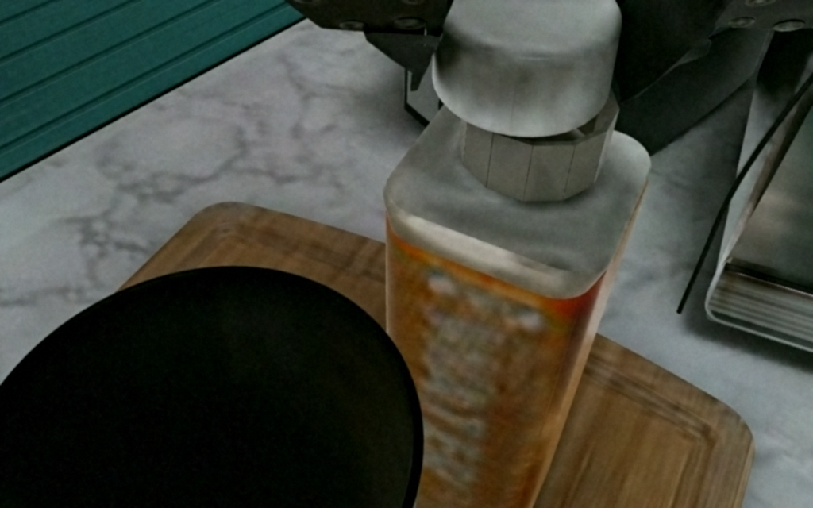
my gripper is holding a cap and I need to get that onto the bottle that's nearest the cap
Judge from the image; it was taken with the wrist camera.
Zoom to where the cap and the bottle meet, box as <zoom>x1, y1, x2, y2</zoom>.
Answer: <zoom>320, 0, 710, 390</zoom>
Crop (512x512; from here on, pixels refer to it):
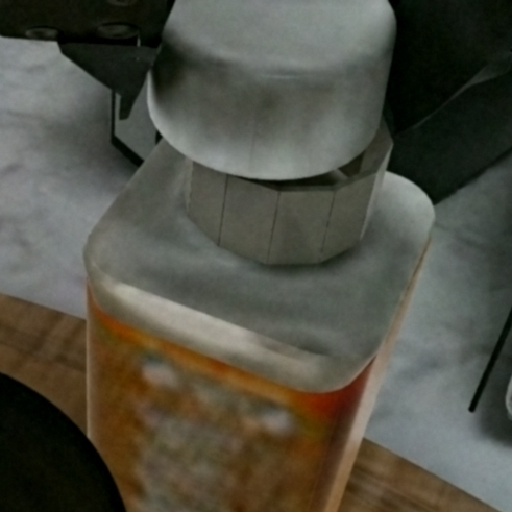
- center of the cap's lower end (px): [262, 109]
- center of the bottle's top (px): [290, 127]
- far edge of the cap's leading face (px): [273, 46]
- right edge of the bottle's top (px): [392, 142]
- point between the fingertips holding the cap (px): [261, 74]
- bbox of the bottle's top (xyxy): [190, 71, 392, 192]
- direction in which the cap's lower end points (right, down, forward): [-0.02, 0.67, 0.74]
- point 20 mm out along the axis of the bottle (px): [307, 30]
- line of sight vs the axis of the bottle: 55°
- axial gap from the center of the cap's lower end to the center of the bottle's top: 1.9 mm
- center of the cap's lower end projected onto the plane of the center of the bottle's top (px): [260, 118]
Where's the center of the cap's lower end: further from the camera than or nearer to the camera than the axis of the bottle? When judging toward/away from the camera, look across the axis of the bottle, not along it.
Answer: further
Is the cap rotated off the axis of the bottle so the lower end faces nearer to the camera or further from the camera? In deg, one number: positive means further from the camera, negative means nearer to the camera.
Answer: 0
